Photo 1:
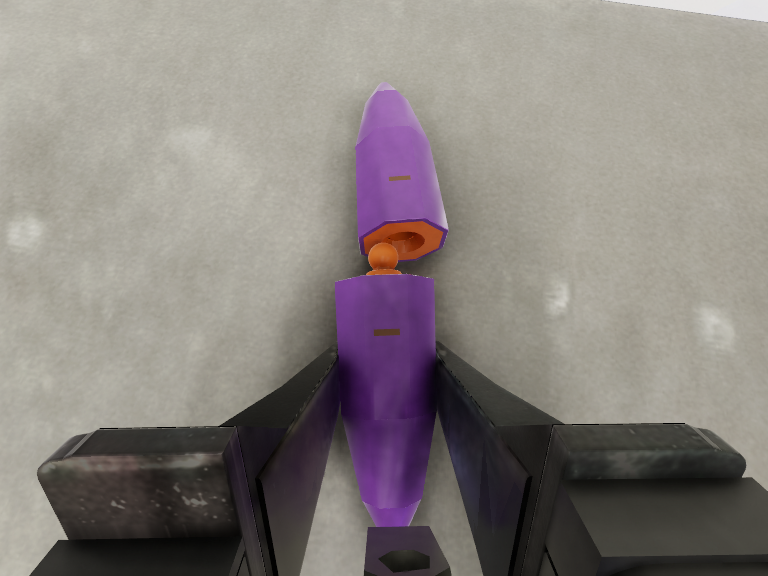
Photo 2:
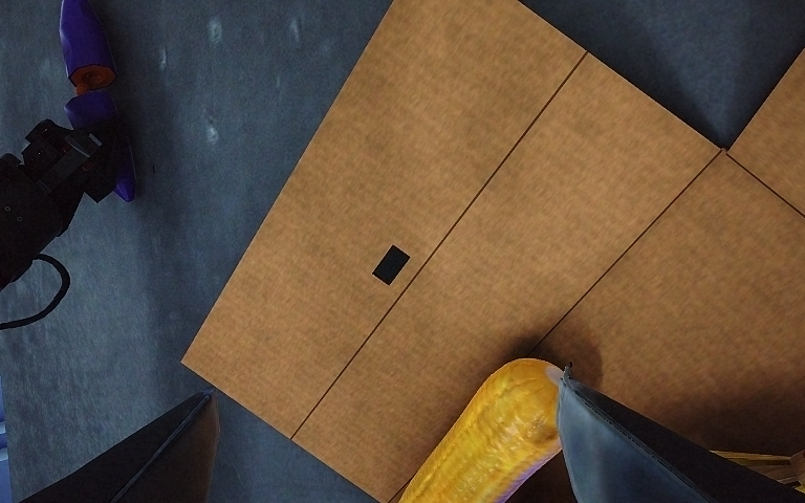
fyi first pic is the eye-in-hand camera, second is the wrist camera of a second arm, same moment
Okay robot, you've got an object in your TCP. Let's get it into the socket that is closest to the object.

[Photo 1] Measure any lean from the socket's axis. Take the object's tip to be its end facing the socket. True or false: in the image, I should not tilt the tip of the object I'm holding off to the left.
False
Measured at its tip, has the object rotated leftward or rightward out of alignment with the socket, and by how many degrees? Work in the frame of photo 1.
Rightward, 3.7°
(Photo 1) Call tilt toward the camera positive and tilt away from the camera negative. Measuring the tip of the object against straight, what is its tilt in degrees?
+11.6°
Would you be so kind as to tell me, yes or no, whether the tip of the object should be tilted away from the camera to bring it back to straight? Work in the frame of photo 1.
Yes
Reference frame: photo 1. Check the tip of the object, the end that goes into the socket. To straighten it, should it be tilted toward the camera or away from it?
Away from it
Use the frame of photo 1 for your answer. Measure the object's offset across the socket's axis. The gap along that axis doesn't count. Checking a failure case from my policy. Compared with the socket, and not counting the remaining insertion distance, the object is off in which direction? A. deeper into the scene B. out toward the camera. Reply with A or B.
B
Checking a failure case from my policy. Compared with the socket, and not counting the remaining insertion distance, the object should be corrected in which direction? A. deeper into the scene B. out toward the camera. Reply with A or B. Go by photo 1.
A
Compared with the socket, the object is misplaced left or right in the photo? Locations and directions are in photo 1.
Left
